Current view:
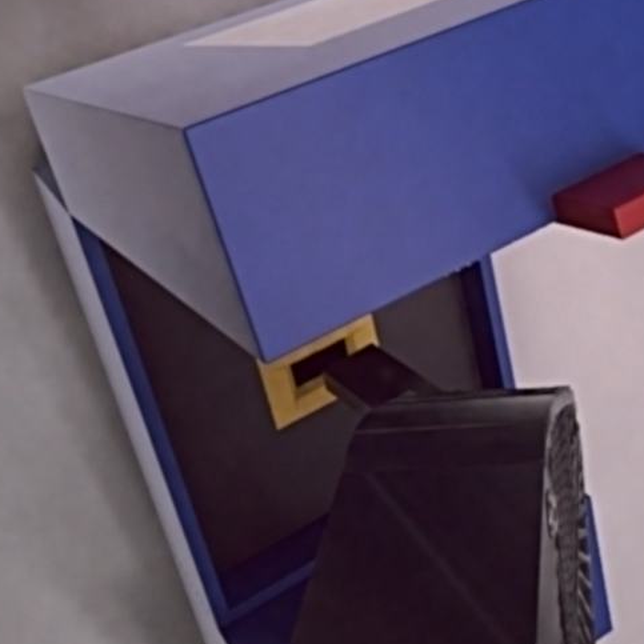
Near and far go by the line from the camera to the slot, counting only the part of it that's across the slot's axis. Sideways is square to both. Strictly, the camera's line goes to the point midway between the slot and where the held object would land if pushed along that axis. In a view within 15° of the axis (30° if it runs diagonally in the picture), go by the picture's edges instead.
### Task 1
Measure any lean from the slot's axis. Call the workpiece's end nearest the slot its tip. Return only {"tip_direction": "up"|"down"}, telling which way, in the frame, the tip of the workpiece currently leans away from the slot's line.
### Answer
{"tip_direction": "down"}
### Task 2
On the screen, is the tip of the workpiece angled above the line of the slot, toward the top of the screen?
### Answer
No
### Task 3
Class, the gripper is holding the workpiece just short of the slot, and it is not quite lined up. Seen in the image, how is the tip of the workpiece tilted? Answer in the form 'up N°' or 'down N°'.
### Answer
down 5°
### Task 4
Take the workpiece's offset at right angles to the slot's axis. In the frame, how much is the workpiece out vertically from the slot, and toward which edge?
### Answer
3 mm, toward the top edge
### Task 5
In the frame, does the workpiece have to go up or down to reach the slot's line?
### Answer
It has to go down in the frame.
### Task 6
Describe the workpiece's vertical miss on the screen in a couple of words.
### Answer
Too far up
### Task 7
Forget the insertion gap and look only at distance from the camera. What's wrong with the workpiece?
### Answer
Too close to the camera.
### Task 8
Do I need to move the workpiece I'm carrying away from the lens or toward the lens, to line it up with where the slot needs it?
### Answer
I need to move it away from the lens.
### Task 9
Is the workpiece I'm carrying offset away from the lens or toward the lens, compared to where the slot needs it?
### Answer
It's offset toward the lens.
